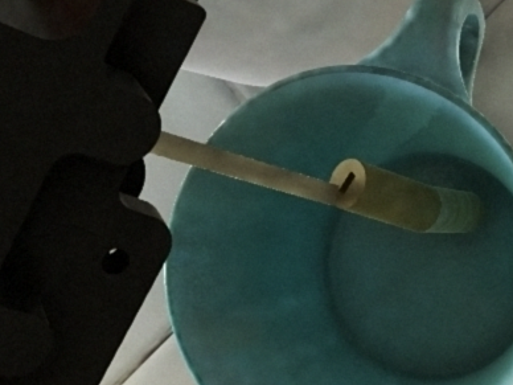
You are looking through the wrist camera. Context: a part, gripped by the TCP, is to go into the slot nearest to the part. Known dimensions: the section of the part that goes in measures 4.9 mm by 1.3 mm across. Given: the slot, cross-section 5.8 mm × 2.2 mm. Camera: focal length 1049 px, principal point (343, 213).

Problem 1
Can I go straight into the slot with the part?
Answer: No. Swing the part's back end 2.4 deg further from the camera, pivoting on its leading end. Twist it 22.1 deg clockwise, as seen from its back end. Move the part 3.5 mm toward the top of the picture and 2.7 mm nearer to the camera. Then guide it straight in.
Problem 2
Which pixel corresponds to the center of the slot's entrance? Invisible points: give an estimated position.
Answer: (346, 183)
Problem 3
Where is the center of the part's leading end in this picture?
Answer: (334, 195)
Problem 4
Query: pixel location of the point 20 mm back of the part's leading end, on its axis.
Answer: (272, 176)
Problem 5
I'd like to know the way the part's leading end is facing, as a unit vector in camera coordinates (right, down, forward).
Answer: [0.67, 0.19, 0.72]
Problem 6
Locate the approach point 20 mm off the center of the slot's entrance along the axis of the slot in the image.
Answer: (282, 162)
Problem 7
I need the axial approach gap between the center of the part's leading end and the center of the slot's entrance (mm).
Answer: 0.1 mm
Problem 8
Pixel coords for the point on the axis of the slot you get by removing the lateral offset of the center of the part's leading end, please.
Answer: (346, 183)
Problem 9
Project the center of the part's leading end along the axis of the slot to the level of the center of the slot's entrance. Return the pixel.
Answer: (334, 195)
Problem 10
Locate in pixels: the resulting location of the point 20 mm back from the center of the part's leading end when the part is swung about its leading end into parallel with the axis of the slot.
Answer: (270, 174)
